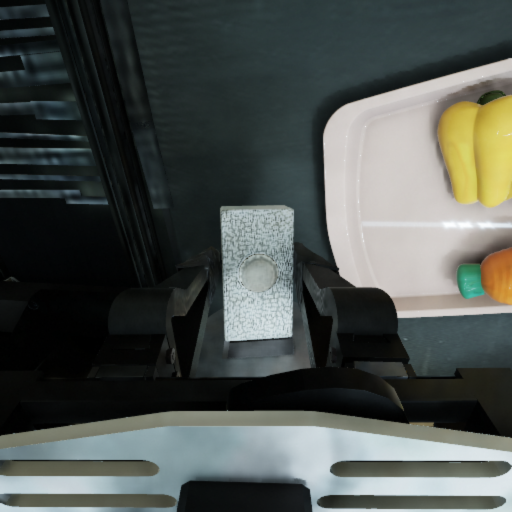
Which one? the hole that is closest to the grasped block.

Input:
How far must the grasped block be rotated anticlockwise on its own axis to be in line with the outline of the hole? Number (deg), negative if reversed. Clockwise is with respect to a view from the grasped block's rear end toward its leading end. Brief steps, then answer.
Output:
Across its leading end, its midline runs from (224, 333) to (288, 329)
Matched to the hole, that would run from (224, 330) to (289, 331)
So it's rolled about 9° anticlockwise
Final answer: -9
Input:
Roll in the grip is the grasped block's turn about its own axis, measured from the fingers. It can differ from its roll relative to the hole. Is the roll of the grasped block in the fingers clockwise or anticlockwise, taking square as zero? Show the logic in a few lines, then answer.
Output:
Across its leading end, its midline runs from (224, 333) to (288, 329)
Square in the fingers, that would run from (224, 331) to (289, 331)
So it's rolled about 8° anticlockwise
Final answer: Anticlockwise
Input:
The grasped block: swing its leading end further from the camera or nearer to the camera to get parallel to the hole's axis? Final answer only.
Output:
Further
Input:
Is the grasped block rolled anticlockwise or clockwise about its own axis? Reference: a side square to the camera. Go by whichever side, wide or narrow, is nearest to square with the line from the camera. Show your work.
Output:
Across its leading end, its midline runs from (224, 333) to (288, 329)
Square to the camera, that would run from (224, 331) to (289, 330)
So it's rolled about 7° anticlockwise
Final answer: Anticlockwise
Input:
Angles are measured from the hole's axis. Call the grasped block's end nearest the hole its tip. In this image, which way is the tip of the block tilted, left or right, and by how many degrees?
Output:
Left, 8 degrees
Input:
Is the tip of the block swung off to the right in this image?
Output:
No.
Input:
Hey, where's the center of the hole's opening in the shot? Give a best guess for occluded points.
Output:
(258, 340)
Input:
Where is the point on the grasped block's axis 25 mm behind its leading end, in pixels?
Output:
(256, 288)
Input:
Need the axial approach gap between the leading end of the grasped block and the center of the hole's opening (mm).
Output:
7.7
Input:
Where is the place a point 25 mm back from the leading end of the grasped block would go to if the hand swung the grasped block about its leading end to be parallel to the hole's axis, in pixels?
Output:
(251, 295)
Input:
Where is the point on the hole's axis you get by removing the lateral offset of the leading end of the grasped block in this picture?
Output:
(256, 330)
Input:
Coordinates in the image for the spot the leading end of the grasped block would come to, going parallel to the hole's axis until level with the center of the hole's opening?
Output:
(258, 341)
